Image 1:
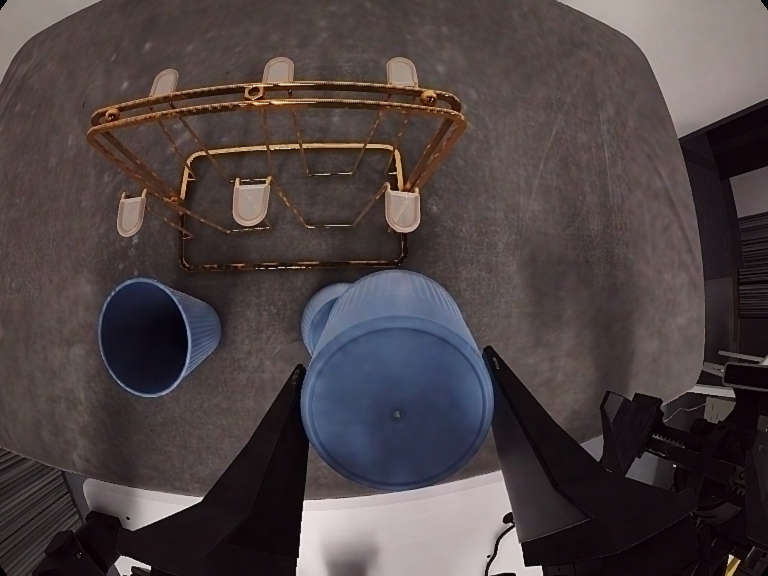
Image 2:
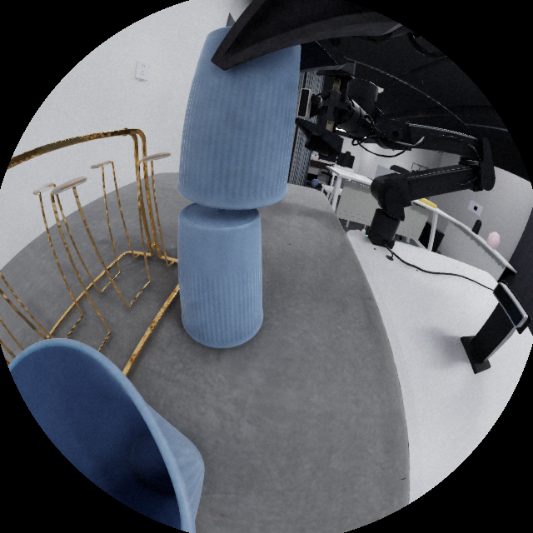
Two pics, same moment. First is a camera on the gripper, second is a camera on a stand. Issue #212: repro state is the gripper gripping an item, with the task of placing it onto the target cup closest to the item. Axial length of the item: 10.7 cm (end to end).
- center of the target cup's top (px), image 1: [352, 338]
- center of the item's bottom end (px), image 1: [395, 340]
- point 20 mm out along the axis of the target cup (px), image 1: [355, 342]
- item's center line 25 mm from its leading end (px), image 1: [395, 349]
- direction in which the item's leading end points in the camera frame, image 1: [0.03, -0.04, 1.00]
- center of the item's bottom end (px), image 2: [232, 181]
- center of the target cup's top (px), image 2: [219, 210]
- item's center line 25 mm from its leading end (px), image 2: [236, 150]
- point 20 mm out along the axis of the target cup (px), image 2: [220, 182]
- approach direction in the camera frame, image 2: [-0.12, 0.79, 0.60]
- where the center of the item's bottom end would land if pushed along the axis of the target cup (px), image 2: [231, 200]
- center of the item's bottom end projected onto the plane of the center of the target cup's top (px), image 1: [390, 337]
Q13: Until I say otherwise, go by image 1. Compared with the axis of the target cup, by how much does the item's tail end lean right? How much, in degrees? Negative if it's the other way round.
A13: -11
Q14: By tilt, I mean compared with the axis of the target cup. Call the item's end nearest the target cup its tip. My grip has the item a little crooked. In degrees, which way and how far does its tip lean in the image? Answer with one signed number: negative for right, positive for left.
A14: -11°
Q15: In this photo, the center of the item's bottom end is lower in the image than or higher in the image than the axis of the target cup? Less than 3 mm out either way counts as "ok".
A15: ok
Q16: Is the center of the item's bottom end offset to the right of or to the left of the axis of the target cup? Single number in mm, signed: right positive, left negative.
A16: 24.5
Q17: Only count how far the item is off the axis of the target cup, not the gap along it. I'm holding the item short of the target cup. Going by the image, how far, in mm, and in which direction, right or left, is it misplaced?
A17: 24.5 mm, right
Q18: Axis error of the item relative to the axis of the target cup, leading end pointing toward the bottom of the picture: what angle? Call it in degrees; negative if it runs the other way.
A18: -5
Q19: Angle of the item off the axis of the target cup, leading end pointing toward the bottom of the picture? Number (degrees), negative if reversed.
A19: -5
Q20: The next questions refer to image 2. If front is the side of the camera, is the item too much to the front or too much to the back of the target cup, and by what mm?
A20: Too much to the back, 23.0 mm.
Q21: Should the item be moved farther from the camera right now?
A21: No
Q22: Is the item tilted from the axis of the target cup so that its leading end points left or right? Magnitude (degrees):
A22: 1 degree left
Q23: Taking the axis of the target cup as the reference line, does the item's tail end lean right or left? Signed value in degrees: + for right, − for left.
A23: 1
